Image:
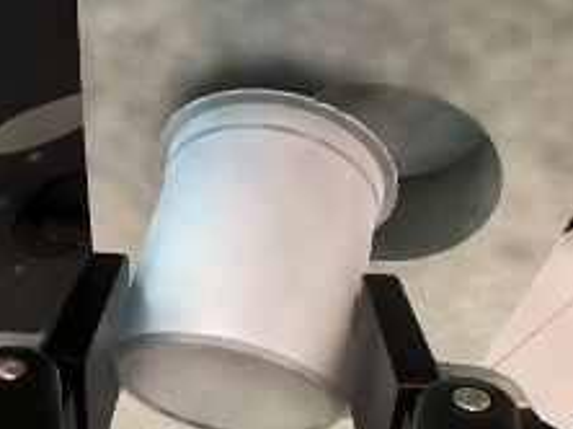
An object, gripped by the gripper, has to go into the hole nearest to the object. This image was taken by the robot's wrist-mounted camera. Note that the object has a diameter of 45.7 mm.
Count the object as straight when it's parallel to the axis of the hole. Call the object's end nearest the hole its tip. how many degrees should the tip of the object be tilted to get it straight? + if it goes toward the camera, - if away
-6°
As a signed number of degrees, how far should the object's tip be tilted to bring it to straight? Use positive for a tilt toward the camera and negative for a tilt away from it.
-6°
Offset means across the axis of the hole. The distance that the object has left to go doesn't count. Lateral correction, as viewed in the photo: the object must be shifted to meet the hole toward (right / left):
Right
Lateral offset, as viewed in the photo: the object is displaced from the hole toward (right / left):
Left
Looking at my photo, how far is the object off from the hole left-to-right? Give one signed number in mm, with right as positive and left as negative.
-19.3 mm
